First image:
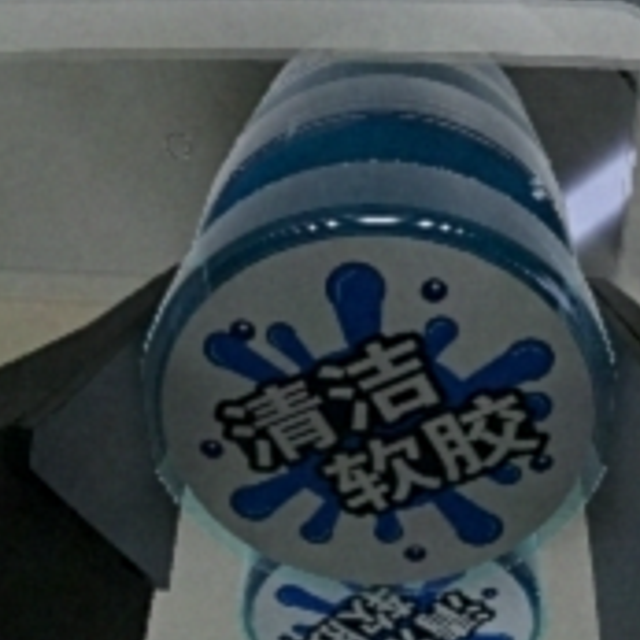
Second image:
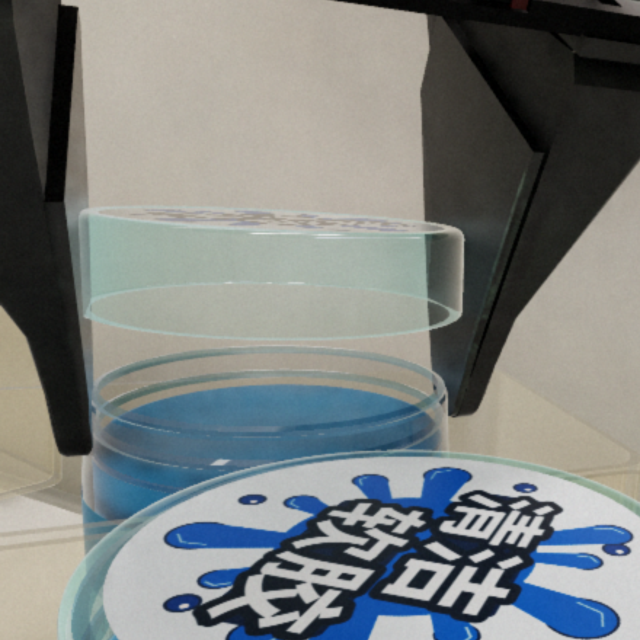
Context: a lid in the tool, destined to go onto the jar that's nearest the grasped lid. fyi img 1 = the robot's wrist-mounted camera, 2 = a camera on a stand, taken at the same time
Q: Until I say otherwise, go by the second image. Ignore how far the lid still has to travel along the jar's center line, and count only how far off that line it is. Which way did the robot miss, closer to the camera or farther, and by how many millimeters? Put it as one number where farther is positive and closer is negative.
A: -3.1 mm

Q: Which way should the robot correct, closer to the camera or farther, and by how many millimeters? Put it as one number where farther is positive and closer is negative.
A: +3.1 mm

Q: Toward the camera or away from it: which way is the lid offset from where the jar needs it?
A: Toward
